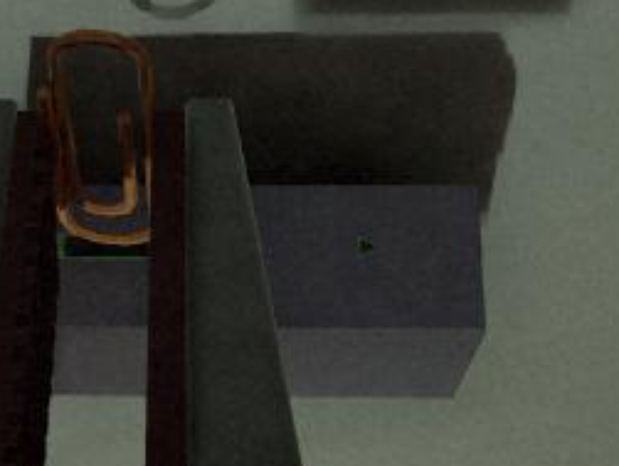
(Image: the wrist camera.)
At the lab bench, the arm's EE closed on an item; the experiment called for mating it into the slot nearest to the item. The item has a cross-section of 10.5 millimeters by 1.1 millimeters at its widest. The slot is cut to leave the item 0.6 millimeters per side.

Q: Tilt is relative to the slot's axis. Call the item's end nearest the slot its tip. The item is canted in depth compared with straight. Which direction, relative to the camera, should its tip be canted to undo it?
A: Away from the camera
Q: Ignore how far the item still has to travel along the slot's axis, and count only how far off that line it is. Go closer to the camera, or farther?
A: Farther.
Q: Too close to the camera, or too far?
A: Too close.
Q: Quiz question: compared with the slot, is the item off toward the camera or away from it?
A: Toward it
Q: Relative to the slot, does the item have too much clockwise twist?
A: Yes.
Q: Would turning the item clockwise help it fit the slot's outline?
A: No.
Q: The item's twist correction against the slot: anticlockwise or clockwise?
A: The twist correction is anticlockwise.
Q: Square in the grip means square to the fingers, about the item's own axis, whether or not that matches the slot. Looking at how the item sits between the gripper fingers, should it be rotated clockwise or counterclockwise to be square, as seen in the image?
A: Counterclockwise
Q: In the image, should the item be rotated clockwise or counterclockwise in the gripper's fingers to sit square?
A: counterclockwise
